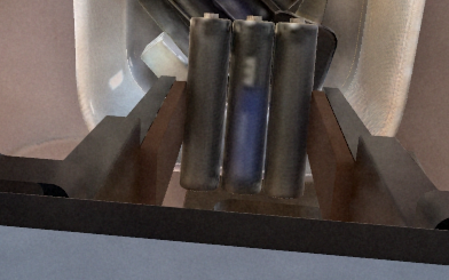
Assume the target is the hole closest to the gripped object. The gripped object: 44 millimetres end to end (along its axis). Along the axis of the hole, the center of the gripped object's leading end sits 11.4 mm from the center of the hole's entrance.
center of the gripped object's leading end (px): (240, 190)
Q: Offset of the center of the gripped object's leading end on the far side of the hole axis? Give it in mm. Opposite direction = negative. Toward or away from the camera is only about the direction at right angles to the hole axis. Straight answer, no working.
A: -9.0
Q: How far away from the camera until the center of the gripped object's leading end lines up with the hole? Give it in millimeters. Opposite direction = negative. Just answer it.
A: 9.0
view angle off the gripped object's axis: 73°
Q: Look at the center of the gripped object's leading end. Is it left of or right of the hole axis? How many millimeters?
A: left, 9.3 mm
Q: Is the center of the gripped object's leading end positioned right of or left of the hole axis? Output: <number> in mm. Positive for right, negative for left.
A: -9.3
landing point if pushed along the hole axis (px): (237, 228)
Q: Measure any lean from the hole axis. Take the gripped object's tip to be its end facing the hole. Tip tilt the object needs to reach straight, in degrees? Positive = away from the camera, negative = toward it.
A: +14°
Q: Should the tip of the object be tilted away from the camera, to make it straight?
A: Yes
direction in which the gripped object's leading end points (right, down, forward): [-0.07, 0.99, 0.13]
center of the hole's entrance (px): (274, 213)
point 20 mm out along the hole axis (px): (281, 148)
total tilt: 14°
